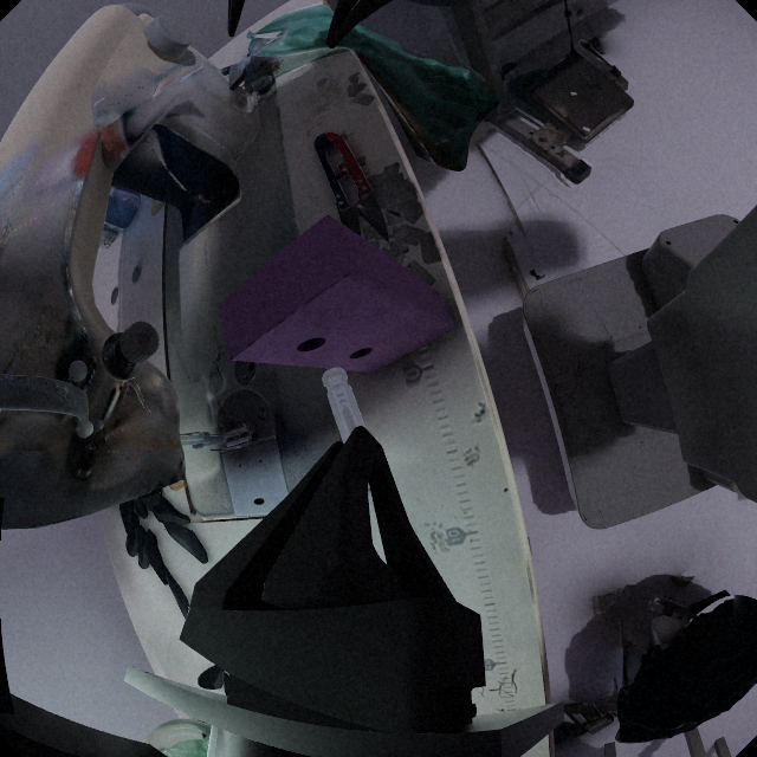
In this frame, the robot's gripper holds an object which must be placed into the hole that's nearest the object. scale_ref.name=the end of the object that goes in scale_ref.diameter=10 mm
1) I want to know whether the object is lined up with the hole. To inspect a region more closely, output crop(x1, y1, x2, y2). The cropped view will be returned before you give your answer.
crop(260, 300, 380, 420)
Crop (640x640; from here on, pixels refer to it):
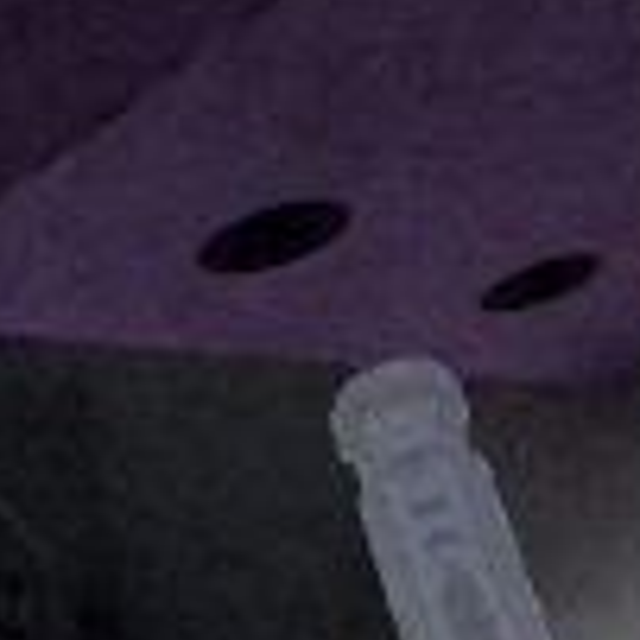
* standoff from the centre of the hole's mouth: 12.7 mm
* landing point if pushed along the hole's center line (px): [334, 226]
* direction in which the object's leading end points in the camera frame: [-0.34, -0.91, 0.22]
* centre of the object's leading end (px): [385, 377]
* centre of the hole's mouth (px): [274, 238]
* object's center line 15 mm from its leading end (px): [450, 565]
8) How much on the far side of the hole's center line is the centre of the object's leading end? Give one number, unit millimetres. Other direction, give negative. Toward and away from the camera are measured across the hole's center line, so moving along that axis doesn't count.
1.7
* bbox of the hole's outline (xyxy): [196, 199, 350, 275]
